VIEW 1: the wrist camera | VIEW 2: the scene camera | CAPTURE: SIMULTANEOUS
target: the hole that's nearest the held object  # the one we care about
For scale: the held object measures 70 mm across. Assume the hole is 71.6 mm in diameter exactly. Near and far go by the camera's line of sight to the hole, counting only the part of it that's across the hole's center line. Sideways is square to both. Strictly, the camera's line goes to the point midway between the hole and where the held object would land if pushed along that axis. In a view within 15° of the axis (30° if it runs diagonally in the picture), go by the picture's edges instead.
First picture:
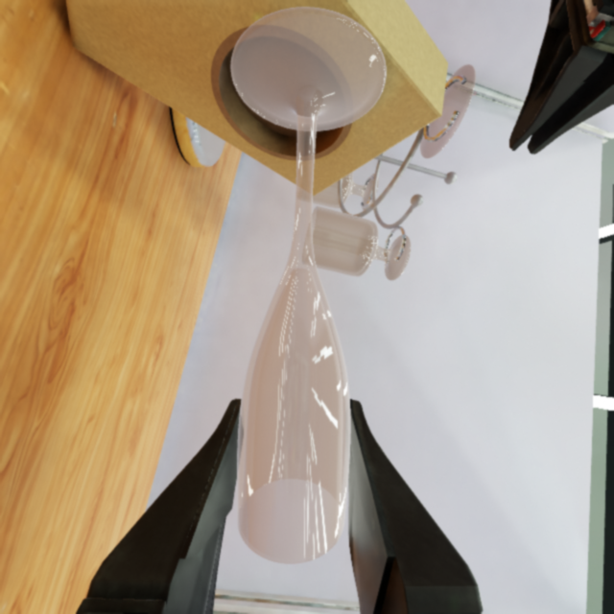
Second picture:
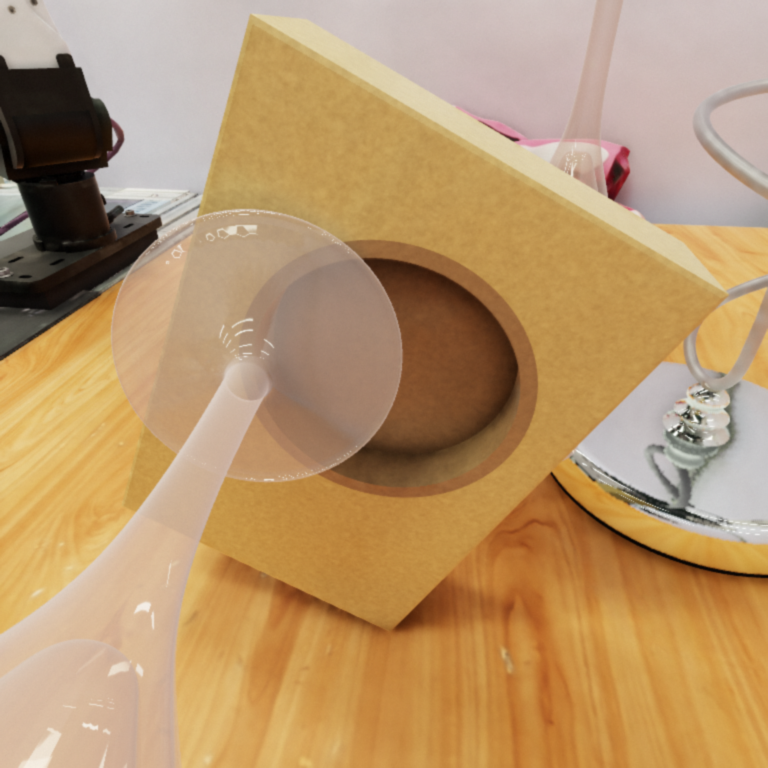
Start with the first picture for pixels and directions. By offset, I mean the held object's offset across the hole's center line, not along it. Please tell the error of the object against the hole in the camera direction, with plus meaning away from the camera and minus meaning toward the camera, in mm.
-29.6 mm

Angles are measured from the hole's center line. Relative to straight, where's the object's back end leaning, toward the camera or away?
It's leaning away from the camera.

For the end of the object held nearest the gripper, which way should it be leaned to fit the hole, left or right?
left

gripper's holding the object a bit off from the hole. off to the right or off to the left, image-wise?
to the right

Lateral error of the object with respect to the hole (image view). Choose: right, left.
Right
